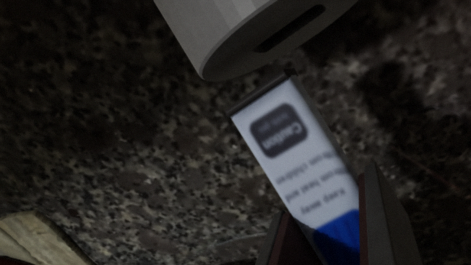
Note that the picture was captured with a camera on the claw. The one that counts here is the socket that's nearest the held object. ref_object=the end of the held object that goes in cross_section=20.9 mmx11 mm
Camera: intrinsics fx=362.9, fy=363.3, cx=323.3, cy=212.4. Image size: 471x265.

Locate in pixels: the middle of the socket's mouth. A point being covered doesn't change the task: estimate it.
(289, 30)
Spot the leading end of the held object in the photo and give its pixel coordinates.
(259, 88)
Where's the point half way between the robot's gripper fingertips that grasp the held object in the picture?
(340, 216)
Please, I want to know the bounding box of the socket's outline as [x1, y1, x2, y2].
[251, 4, 325, 52]
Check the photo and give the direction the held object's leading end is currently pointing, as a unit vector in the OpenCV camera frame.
[-0.50, -0.83, -0.24]
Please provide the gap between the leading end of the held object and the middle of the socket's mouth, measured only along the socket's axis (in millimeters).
10 mm
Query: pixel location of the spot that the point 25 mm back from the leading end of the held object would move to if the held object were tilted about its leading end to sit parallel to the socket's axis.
(306, 171)
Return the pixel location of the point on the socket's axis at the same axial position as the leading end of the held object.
(307, 63)
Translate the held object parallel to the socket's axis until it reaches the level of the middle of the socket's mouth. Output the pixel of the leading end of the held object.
(239, 54)
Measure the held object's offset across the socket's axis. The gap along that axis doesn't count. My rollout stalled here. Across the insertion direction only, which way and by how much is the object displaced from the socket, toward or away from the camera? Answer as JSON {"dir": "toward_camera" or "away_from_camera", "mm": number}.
{"dir": "toward_camera", "mm": 6}
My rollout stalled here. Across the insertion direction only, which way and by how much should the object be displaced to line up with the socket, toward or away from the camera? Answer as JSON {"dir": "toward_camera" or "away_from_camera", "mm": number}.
{"dir": "away_from_camera", "mm": 6}
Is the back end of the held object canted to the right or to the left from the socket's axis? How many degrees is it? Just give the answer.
right, 0.8°
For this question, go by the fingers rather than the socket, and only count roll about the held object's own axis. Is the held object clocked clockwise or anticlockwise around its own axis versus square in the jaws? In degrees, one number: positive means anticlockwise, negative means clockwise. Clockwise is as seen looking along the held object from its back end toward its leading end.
0.6
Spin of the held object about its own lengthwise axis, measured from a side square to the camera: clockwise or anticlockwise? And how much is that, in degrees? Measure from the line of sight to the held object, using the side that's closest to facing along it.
anticlockwise, 20.4°
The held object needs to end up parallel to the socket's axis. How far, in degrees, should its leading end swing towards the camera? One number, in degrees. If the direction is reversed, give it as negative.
-0.8
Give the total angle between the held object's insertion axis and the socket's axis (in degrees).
1.1°
